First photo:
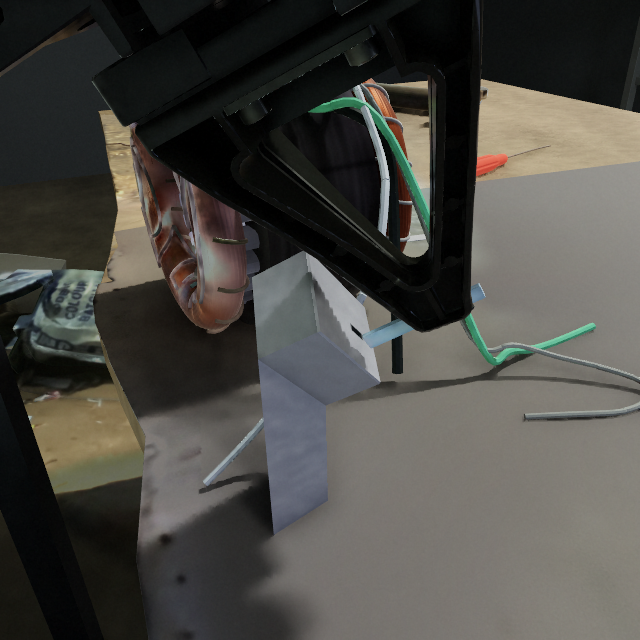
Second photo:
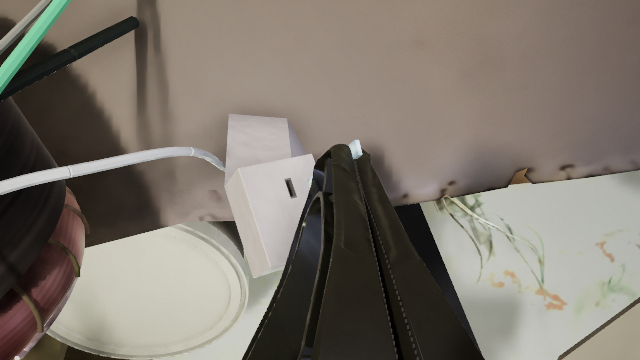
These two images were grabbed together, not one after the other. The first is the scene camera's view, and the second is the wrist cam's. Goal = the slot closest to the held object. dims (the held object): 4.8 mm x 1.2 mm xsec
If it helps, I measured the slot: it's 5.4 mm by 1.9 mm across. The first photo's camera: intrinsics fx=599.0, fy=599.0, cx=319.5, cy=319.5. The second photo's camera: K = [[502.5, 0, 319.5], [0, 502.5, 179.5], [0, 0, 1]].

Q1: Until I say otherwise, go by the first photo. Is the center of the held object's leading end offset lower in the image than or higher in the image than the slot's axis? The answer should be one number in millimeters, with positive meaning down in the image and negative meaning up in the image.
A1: 3.3
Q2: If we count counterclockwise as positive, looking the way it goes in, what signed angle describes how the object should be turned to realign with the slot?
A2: 11°
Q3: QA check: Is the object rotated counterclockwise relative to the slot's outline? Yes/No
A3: No
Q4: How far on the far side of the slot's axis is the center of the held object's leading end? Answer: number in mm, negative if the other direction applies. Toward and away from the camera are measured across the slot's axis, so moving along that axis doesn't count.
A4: -4.4
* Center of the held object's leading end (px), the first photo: (366, 341)
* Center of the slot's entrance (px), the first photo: (356, 332)
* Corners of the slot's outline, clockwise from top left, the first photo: (351, 324), (360, 333), (362, 339), (352, 330)
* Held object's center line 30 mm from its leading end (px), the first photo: (476, 293)
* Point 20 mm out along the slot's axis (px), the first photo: (425, 301)
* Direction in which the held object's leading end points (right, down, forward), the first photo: [-0.84, 0.40, 0.36]
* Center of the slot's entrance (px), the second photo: (290, 188)
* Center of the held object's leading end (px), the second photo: (310, 186)
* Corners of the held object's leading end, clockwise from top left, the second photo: (307, 179), (311, 179), (313, 194), (310, 194)
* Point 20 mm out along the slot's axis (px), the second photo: (316, 164)
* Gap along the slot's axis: 2.7 mm
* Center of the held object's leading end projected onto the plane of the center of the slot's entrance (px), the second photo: (307, 189)
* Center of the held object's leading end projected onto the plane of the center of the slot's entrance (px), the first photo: (356, 345)
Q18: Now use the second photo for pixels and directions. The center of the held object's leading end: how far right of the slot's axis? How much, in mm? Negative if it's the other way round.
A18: 5.5
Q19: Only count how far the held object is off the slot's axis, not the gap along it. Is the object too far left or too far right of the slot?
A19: right
